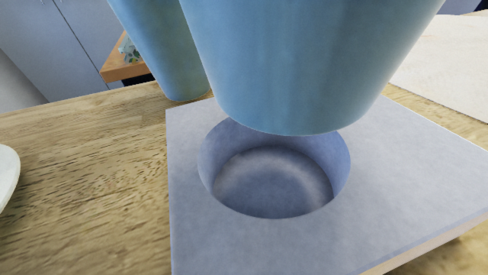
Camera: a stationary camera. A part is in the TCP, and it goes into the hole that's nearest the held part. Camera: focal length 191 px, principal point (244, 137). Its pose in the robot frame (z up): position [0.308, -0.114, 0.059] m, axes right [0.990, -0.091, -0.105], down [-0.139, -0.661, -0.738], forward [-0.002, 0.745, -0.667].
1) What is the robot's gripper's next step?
Swing the part's tail end 2.5 degrees left, pivoting on its bottom. Shift the part 6.6 mm left and 7.4 mm closer to the camera. Then slide it straight in.
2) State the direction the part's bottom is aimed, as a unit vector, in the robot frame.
[-0.04, 0.03, -1.00]
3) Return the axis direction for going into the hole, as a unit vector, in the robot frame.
[0.00, 0.00, -1.00]
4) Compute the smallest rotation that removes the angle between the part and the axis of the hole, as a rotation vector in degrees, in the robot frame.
[-2, -2, 0]
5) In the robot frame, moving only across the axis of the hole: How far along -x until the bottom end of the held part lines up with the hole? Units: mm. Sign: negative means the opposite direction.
8.2
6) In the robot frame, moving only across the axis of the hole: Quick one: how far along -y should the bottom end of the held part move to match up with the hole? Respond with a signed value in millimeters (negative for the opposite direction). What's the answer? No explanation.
5.7
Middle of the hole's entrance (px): (269, 147)
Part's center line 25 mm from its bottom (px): (296, 7)
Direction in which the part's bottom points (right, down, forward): [0.07, 0.72, 0.69]
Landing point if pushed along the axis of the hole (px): (285, 135)
